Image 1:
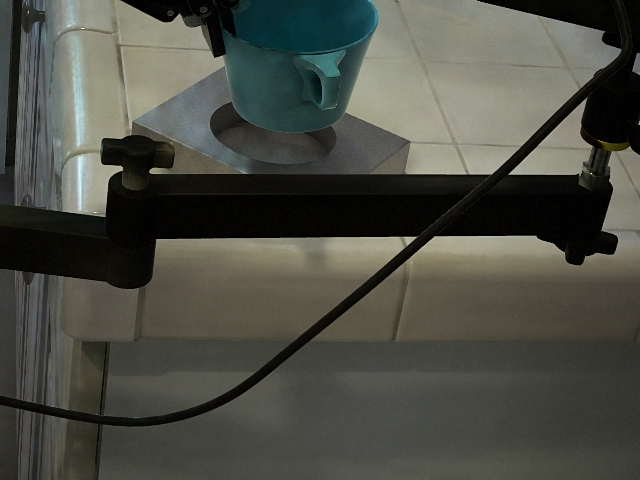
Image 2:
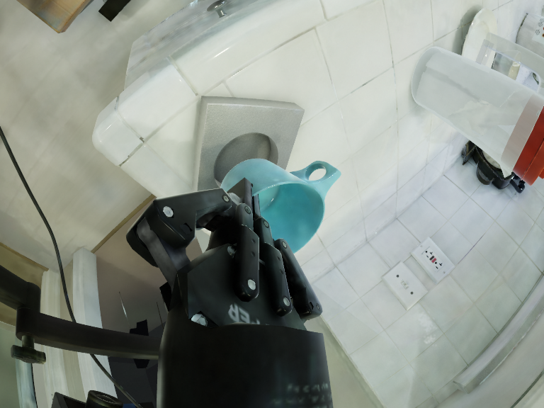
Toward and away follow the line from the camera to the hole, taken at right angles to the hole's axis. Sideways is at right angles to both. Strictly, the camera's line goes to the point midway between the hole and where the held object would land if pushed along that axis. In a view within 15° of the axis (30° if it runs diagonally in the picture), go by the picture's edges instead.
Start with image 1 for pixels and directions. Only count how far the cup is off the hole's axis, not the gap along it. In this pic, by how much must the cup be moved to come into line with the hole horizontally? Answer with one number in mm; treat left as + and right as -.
+7 mm
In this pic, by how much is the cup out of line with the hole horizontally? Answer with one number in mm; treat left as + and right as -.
-7 mm
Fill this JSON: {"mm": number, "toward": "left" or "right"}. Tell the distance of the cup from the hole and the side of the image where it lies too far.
{"mm": 7, "toward": "right"}
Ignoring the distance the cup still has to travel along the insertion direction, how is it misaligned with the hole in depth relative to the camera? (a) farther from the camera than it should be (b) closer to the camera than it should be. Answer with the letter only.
b
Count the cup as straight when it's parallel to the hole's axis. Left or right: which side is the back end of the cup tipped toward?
Left
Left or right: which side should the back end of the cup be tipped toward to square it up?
Right
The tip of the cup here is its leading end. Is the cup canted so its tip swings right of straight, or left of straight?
Right
